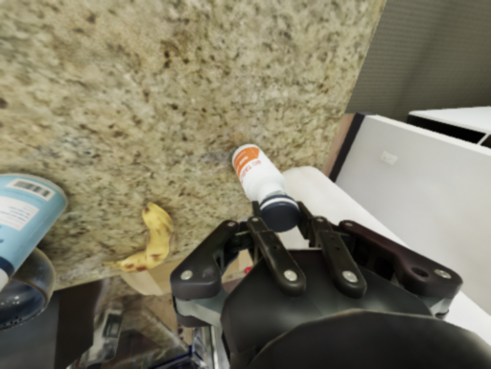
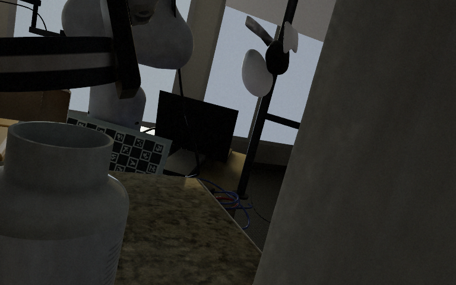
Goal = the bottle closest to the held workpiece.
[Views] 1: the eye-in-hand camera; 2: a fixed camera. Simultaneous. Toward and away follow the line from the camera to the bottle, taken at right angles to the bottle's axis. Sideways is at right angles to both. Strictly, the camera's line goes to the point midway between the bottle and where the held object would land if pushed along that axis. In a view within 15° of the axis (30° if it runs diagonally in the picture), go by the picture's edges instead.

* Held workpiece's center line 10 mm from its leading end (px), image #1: (279, 216)
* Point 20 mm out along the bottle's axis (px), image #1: (282, 214)
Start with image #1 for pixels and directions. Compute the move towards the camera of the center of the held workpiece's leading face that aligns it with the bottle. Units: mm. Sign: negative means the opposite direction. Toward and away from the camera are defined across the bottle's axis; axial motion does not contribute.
-6.4
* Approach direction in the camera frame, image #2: [-0.24, 0.95, 0.19]
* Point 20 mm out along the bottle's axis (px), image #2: (73, 75)
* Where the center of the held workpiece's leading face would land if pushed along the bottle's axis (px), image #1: (271, 199)
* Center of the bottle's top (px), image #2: (64, 134)
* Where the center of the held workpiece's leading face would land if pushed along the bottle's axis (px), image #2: (51, 128)
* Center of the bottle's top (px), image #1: (274, 201)
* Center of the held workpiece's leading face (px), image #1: (277, 209)
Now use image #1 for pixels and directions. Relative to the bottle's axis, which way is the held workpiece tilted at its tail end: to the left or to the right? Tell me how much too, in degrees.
Left, 13.6°
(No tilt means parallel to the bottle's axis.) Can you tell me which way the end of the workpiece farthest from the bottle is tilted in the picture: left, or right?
Left
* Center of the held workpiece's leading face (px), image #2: (57, 83)
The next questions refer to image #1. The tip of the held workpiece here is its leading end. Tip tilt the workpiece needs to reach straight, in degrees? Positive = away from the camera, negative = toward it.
-9.5°
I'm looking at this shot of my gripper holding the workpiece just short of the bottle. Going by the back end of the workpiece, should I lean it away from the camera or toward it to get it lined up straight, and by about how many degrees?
Away from the camera, 9.5°
